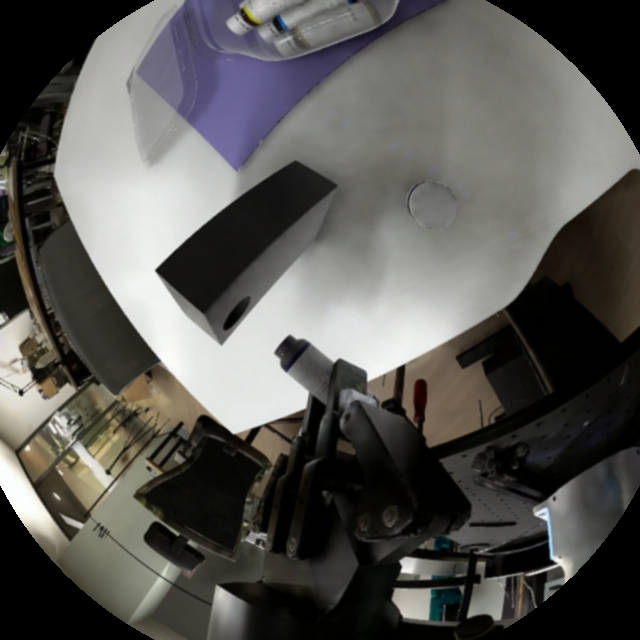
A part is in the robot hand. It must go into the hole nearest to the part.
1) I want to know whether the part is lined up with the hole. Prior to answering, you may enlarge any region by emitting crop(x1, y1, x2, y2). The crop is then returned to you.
crop(210, 250, 370, 410)
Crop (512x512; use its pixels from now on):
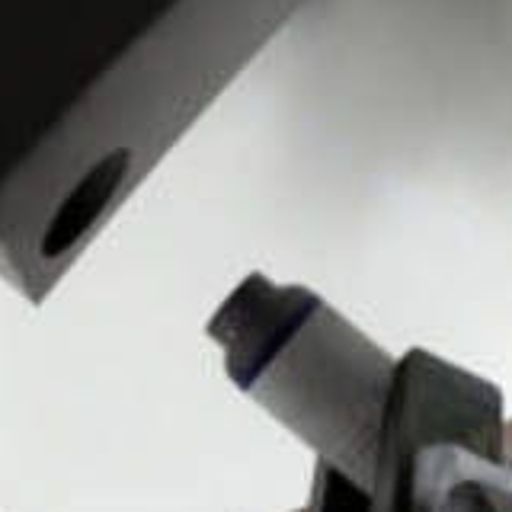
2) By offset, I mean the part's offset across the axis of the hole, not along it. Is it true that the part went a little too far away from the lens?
Yes
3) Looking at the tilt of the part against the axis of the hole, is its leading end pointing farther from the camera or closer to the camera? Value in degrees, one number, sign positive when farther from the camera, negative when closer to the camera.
5
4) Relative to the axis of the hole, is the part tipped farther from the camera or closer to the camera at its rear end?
Closer
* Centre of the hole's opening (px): (86, 203)
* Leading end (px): (231, 301)
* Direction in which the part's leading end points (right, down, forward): [-0.77, -0.64, 0.07]
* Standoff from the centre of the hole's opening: 31 mm
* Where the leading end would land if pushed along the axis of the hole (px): (107, 205)
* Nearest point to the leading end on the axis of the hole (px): (222, 307)
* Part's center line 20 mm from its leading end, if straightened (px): (314, 362)
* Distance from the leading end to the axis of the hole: 14 mm
